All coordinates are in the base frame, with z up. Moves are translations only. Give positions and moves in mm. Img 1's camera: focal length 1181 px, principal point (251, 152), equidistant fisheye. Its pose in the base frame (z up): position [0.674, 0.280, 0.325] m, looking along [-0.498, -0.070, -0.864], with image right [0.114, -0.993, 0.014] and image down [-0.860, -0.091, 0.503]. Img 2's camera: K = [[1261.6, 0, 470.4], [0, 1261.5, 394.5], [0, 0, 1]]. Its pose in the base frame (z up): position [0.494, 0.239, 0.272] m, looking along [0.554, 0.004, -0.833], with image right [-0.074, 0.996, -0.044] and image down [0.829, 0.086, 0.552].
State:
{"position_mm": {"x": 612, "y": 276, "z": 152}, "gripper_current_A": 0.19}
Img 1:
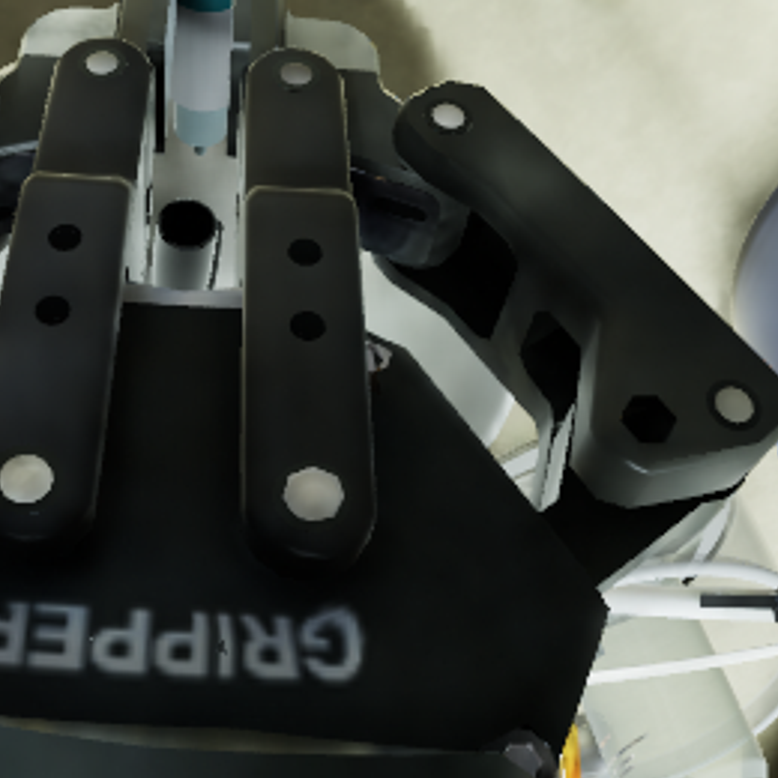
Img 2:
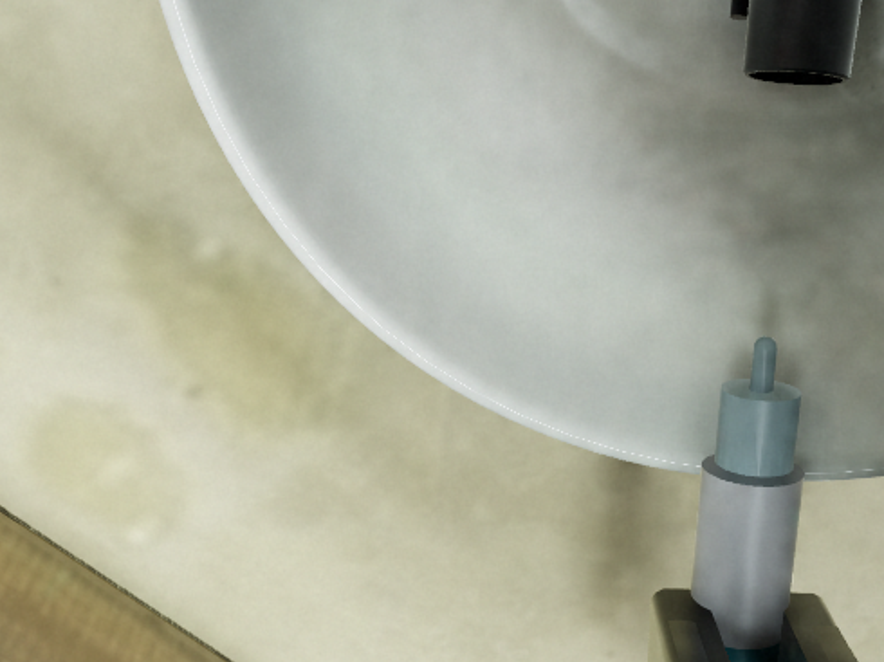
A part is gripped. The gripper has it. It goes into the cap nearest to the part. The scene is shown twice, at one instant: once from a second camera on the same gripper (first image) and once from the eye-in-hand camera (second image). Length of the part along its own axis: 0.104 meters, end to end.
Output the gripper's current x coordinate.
612

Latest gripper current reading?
0.19 A
